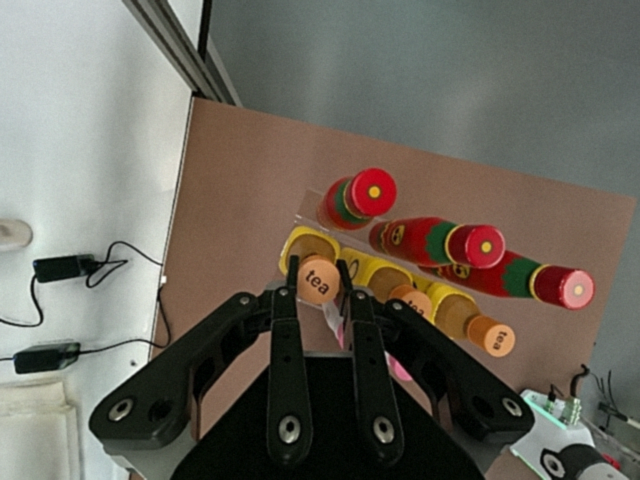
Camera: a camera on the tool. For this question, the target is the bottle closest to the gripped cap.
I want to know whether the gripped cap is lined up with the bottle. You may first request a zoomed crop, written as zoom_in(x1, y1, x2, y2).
zoom_in(280, 230, 380, 330)
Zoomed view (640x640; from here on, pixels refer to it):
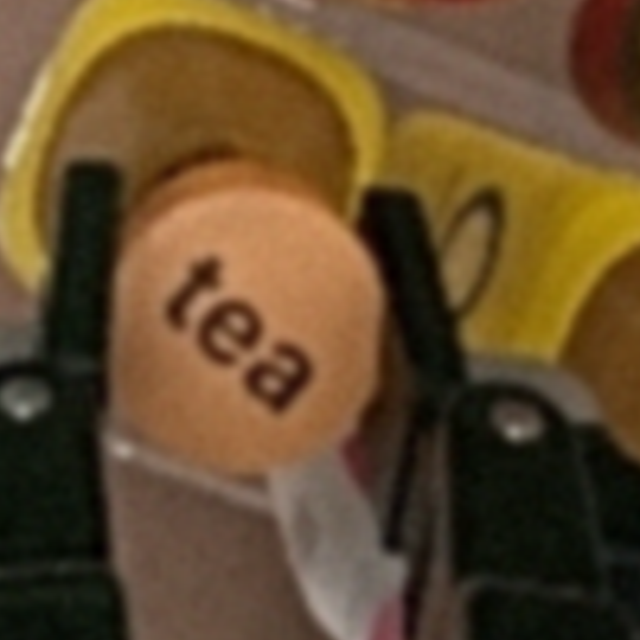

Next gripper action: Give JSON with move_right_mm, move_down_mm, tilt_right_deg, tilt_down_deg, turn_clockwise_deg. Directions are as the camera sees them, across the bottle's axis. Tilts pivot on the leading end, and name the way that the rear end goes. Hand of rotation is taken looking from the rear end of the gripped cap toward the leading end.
{"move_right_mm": -1.5, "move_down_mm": -4.1, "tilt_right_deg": 1, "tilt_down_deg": 1, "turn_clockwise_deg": 0}
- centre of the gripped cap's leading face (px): (233, 288)
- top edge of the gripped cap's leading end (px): (232, 160)
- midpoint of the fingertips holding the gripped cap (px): (235, 249)
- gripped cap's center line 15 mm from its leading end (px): (242, 318)
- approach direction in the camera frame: [-0.10, -0.05, 0.99]
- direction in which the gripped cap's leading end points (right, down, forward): [-0.09, -0.04, 1.00]

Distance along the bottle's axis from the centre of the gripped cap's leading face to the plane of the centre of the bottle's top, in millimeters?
Can't tell exactly when looking along the axis: about 0 to 15 mm. A side view would help.
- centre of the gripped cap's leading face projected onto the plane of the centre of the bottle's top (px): (226, 269)
